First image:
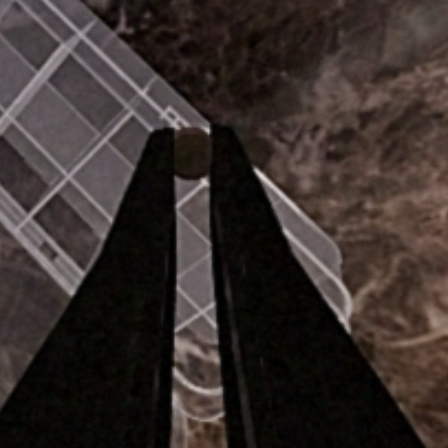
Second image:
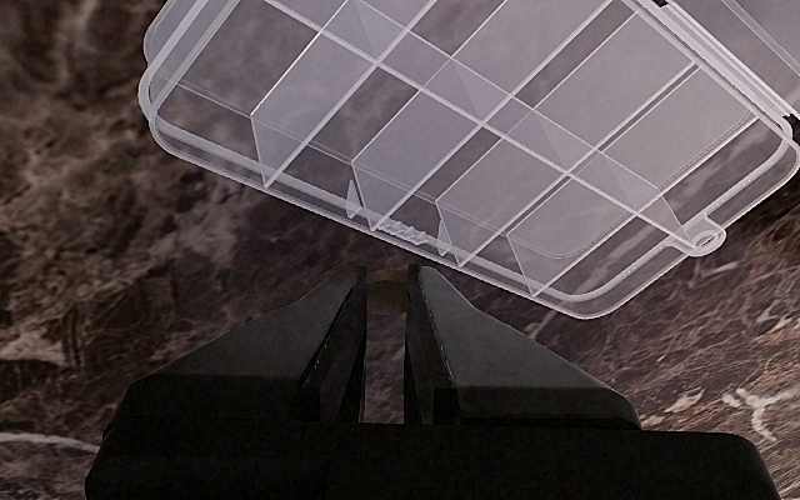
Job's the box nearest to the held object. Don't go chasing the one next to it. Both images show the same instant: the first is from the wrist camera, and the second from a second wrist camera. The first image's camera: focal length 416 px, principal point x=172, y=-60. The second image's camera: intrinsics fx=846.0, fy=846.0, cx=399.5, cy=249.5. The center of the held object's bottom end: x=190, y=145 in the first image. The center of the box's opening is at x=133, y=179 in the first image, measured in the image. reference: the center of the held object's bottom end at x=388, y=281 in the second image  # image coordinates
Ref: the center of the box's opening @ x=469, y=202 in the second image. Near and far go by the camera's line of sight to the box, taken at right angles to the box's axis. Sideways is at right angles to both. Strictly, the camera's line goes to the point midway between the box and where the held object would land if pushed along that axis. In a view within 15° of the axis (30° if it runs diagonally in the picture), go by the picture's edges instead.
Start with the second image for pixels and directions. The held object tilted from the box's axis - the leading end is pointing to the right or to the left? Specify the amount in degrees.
Right, 15 deg
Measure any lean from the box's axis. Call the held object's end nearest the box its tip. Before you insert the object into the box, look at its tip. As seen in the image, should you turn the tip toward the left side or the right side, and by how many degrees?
The left side, 15 degrees
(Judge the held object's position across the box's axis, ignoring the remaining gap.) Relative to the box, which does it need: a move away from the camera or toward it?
toward
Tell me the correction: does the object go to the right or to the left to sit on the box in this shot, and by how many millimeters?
To the right, 20.3 millimeters
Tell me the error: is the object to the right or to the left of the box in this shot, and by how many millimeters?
To the left, 20.3 millimeters
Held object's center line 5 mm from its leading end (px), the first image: x=191, y=159
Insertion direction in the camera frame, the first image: [0.29, -0.17, 0.94]
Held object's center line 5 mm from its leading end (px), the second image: x=388, y=301
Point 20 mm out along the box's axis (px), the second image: x=502, y=281
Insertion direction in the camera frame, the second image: [-0.25, -0.74, 0.62]
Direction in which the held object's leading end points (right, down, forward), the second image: [0.02, -0.78, 0.62]
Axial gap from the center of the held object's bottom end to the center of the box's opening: 3.3 mm
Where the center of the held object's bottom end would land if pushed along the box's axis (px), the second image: x=384, y=268
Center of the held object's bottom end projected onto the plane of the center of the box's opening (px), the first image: x=194, y=137
